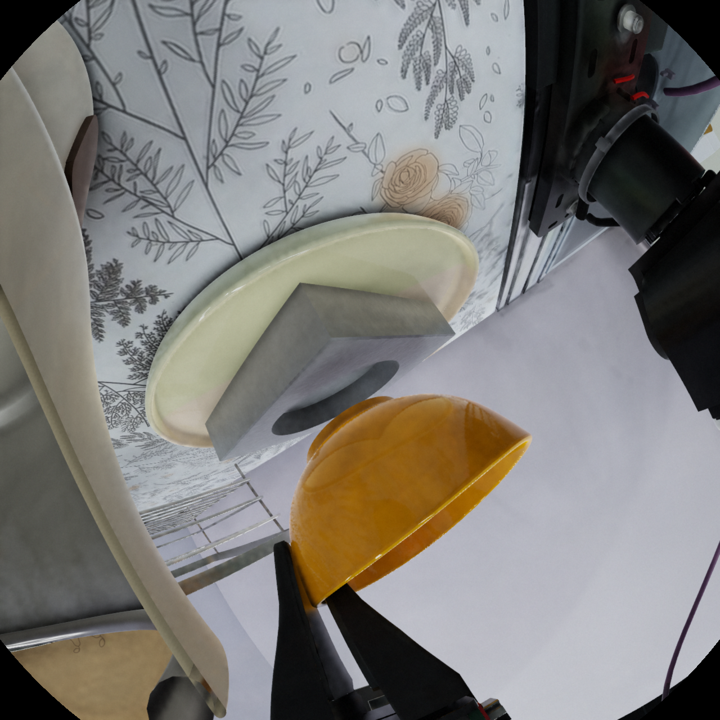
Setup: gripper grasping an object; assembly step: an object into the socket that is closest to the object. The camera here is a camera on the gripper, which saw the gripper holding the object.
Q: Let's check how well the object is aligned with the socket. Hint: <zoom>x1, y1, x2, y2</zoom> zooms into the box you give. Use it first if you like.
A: <zoom>170, 230, 510, 570</zoom>
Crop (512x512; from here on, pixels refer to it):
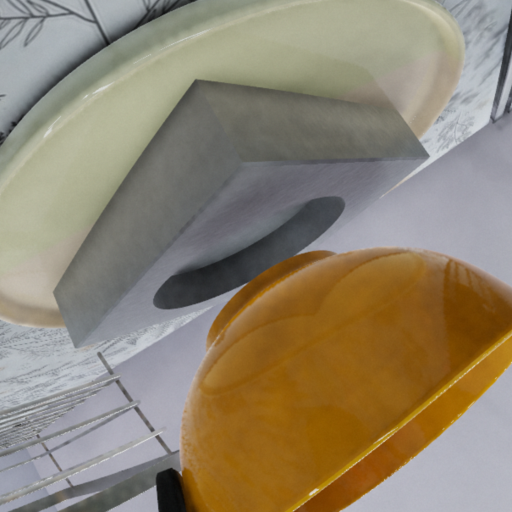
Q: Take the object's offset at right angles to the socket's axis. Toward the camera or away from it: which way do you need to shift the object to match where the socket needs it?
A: Away
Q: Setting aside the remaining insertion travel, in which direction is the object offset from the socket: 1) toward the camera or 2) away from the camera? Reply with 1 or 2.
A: 1
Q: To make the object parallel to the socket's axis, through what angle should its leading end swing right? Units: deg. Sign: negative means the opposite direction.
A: 7
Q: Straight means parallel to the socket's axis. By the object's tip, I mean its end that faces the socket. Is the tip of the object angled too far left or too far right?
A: Too far left
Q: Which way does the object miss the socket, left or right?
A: left
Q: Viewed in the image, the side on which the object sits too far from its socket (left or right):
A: Left
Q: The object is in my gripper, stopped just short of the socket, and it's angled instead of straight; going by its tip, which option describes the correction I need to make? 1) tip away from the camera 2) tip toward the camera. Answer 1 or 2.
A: 2
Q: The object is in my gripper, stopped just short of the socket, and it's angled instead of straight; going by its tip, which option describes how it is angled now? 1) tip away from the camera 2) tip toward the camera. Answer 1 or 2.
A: 1
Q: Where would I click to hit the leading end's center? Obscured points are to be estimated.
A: [279, 313]
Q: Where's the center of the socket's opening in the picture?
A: [252, 258]
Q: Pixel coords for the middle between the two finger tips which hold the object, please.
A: [197, 481]
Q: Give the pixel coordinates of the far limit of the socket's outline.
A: [261, 275]
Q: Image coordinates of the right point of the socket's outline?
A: [345, 206]
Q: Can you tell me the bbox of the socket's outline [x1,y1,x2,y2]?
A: [153, 196, 344, 309]
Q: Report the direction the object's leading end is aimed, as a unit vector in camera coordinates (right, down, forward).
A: [-0.55, -0.58, 0.60]
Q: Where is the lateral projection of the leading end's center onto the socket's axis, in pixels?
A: [285, 318]
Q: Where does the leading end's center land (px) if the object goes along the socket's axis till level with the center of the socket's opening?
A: [240, 241]
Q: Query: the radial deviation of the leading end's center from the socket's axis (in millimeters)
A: 29.8
